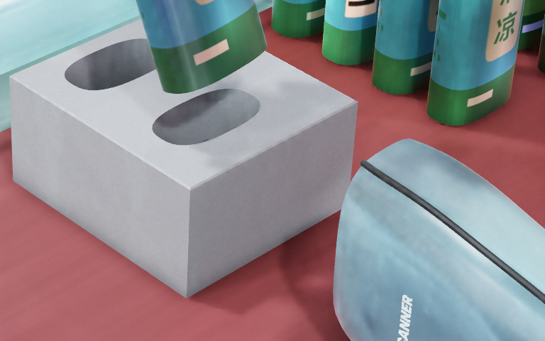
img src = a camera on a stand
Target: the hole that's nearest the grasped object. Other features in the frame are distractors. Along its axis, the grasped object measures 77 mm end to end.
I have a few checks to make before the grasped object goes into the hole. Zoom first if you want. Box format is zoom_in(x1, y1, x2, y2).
zoom_in(110, 0, 340, 230)
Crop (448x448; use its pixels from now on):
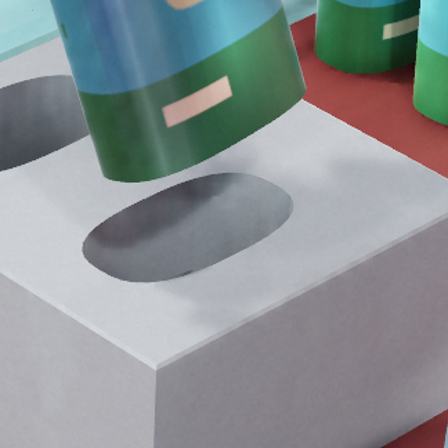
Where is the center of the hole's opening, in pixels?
(189, 226)
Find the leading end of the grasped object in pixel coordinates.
(205, 130)
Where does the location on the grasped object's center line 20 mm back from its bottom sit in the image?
(172, 16)
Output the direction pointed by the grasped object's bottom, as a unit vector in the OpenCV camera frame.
[0.25, 0.88, 0.40]
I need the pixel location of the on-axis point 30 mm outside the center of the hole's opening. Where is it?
(195, 68)
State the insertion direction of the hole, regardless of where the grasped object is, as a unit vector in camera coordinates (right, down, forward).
[-0.05, 0.82, 0.57]
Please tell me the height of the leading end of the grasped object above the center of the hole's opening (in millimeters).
19.7 mm
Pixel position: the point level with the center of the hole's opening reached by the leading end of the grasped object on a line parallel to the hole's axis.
(200, 232)
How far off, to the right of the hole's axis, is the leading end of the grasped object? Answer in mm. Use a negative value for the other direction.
+2.0
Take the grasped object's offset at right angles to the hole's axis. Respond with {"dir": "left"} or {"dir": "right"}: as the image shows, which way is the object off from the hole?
{"dir": "right"}
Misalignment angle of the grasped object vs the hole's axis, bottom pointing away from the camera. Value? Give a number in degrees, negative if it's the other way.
-10.5
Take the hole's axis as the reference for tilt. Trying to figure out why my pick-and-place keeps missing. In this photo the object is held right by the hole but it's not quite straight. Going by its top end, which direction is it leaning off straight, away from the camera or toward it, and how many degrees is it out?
Away from the camera, 10.5°
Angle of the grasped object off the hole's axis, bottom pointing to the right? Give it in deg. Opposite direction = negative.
+17.3
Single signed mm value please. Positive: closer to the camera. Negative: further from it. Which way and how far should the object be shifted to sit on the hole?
-1.9
